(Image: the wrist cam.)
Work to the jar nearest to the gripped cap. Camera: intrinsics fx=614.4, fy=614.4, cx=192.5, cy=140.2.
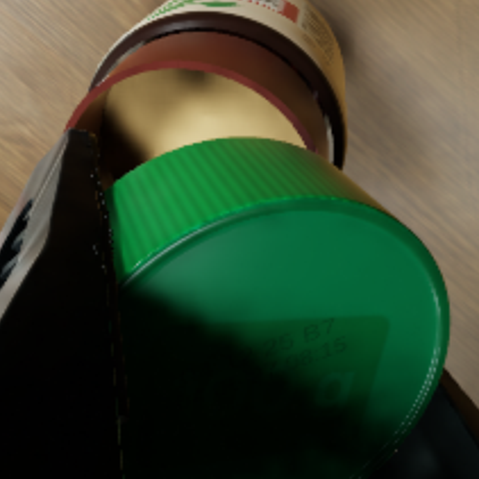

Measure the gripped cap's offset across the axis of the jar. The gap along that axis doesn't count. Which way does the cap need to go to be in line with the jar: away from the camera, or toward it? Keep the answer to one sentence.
It needs to go toward the camera.

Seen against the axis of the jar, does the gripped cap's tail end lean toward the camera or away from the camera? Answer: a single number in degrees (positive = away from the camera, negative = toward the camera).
-12

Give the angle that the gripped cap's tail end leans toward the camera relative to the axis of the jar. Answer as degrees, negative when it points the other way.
12

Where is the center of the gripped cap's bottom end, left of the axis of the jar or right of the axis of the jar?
right

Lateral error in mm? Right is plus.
14 mm
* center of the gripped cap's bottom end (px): (220, 301)
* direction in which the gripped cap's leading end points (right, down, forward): [-0.28, -0.35, 0.90]
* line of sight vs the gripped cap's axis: 40°
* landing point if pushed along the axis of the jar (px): (235, 246)
